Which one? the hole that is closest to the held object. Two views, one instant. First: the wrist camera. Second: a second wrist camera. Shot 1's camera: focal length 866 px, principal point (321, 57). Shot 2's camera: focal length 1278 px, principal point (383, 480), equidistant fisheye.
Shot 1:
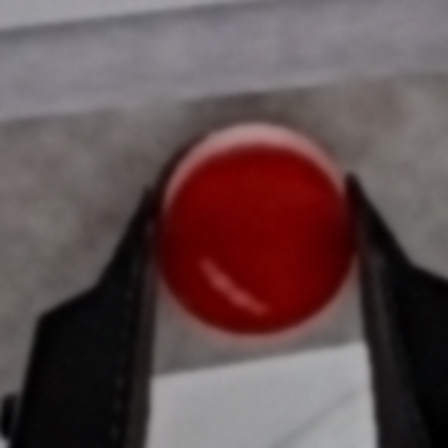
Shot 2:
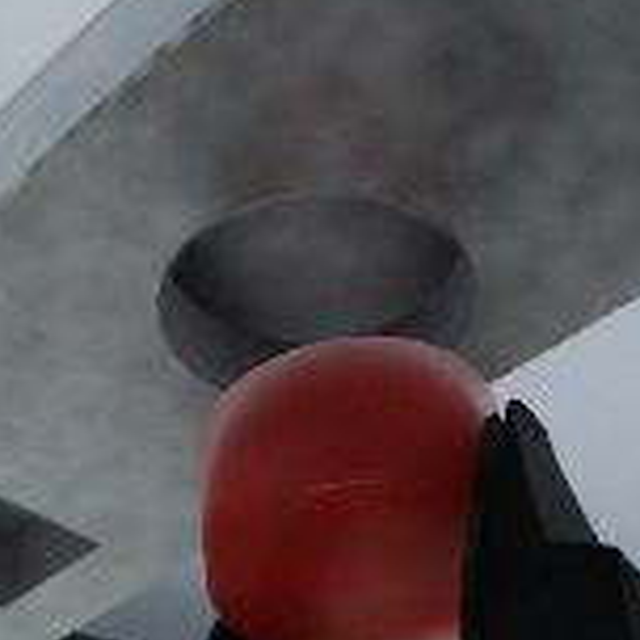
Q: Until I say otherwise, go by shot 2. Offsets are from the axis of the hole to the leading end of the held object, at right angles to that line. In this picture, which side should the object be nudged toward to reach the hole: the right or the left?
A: It should be nudged toward the left.
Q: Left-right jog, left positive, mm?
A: 2.1 mm
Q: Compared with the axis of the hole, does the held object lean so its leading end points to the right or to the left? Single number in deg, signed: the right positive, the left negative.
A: -5
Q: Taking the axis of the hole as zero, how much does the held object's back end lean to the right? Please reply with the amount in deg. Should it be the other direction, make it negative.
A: 5
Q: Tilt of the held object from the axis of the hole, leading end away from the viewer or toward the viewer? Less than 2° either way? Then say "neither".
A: Away
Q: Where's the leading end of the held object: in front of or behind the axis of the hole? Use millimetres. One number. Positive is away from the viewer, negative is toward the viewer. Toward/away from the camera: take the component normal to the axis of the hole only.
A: 6.1
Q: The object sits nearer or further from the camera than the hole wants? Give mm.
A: Further, 6.1 mm.
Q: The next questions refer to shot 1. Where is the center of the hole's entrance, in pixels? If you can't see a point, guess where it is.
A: (236, 210)
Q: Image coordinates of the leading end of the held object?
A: (255, 208)
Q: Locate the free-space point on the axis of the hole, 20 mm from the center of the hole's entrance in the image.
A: (249, 258)
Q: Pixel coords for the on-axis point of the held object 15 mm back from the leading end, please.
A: (257, 247)
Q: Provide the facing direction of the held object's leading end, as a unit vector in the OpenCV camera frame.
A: [-0.10, -0.24, 0.97]
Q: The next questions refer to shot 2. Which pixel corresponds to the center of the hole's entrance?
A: (318, 309)
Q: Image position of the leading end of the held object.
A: (348, 446)
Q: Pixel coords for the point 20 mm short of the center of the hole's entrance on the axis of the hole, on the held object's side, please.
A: (328, 465)
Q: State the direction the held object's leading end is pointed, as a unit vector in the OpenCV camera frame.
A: [-0.16, -0.77, 0.62]
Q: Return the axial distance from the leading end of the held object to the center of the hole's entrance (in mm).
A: 13.4 mm
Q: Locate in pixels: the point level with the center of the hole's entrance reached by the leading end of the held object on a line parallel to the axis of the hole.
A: (340, 346)
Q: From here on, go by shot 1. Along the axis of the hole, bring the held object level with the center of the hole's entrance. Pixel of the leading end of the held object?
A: (246, 179)
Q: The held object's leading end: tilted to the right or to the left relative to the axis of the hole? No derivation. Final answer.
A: Right
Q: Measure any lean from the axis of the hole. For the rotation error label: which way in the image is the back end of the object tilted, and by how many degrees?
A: Left, 5°
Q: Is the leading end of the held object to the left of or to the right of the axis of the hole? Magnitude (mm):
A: Right, 3.3 mm
